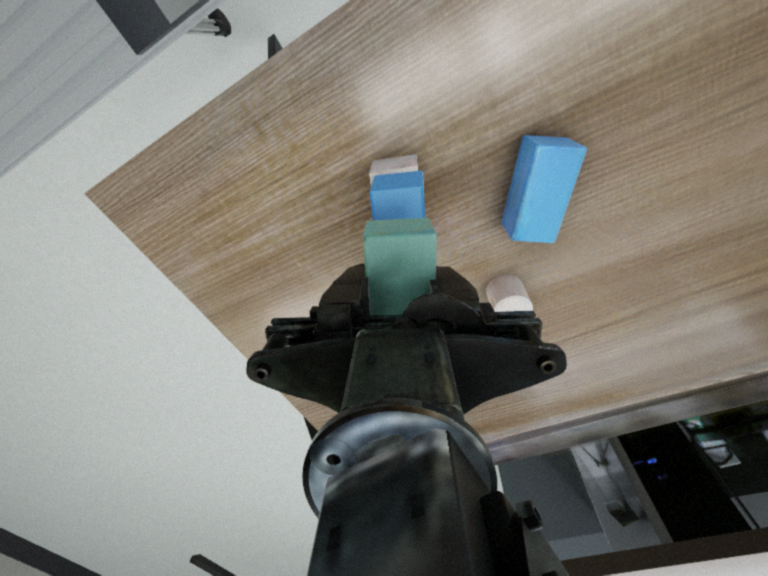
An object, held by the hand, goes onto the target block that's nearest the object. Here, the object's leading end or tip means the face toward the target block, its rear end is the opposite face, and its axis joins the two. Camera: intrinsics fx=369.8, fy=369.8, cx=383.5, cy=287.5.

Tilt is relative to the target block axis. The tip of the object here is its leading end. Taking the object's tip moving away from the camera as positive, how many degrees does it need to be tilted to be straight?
-10.9°
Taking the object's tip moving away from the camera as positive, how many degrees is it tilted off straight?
10.9°
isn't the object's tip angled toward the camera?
no
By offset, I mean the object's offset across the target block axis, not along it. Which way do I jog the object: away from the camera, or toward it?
toward
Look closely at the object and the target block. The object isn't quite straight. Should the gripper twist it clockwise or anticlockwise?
anticlockwise
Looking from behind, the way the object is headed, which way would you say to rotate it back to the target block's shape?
Counterclockwise.
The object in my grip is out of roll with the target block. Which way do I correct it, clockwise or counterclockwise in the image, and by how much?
Counterclockwise, by 2.8°.
